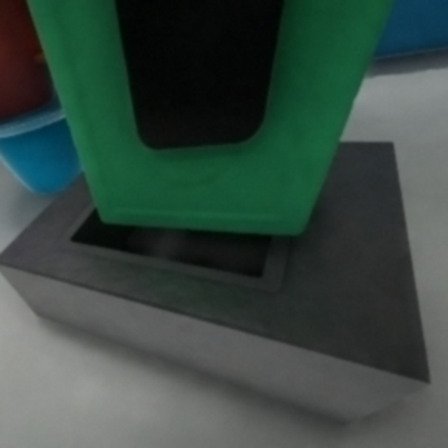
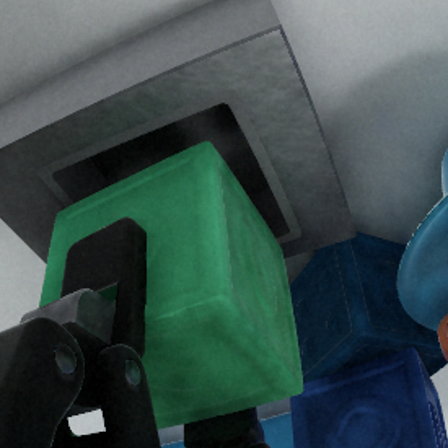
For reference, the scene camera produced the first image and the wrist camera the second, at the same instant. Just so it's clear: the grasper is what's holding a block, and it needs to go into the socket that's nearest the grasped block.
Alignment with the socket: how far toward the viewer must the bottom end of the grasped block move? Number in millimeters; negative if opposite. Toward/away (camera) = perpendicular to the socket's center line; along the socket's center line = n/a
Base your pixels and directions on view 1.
5.9

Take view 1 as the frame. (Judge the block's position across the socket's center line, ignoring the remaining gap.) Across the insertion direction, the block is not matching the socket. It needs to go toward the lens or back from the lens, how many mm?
Toward the lens, 5.9 mm.

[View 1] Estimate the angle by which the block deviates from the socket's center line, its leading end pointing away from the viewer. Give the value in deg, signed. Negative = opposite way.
-1

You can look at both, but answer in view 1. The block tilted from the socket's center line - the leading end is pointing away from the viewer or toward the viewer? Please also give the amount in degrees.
Toward, 1 degree

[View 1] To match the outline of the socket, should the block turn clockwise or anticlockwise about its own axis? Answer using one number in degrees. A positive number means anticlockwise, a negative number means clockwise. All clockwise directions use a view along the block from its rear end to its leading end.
-4

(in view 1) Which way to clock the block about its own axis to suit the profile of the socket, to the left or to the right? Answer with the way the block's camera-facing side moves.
Left

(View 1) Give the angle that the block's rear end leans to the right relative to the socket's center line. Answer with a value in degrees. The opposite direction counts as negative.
-1
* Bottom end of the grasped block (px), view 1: (206, 179)
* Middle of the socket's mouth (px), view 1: (185, 197)
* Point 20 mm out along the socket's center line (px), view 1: (183, 129)
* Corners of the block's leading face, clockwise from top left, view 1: (153, 145), (303, 136), (302, 240), (99, 225)
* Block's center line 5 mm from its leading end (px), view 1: (207, 163)
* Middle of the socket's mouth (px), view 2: (176, 204)
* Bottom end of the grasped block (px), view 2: (173, 229)
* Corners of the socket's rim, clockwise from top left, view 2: (48, 174), (227, 100), (291, 233), (139, 279)
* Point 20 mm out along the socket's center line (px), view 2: (176, 254)
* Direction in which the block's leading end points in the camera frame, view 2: [0.06, -0.74, 0.66]
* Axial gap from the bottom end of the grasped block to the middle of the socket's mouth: 2.2 mm
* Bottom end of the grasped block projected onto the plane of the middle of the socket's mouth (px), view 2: (173, 224)
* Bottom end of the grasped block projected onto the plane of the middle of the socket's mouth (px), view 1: (206, 185)
